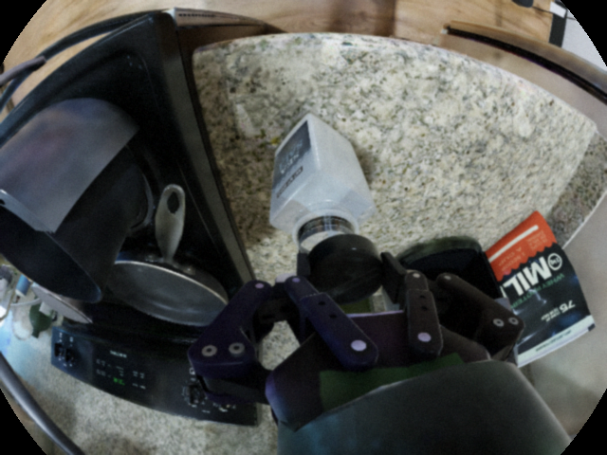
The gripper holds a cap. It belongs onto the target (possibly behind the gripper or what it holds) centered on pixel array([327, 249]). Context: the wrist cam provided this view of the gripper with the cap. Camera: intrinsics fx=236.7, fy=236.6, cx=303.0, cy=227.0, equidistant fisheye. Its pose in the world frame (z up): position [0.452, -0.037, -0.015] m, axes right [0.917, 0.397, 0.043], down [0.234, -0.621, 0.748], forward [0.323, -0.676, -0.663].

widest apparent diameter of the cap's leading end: 74 px
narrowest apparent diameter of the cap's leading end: 53 px
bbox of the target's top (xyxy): [296, 229, 358, 266]
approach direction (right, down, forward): [-0.04, -0.75, 0.66]
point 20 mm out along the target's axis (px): [330, 271]
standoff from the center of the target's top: 15.6 mm
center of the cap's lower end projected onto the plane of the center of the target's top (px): [340, 245]
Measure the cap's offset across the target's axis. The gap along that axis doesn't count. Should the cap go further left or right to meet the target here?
left
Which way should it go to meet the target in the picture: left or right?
Left
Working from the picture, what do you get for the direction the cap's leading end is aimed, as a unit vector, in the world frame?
[0.12, -0.19, -0.97]
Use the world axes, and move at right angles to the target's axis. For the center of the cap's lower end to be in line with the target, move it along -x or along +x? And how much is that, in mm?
6.8 mm -x
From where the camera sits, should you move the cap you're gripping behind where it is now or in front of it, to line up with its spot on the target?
Behind
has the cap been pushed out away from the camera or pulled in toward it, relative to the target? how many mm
pulled in toward the camera, 2.7 mm
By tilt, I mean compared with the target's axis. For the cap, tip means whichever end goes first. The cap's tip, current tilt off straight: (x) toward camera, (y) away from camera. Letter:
y
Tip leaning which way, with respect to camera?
Away from the camera.
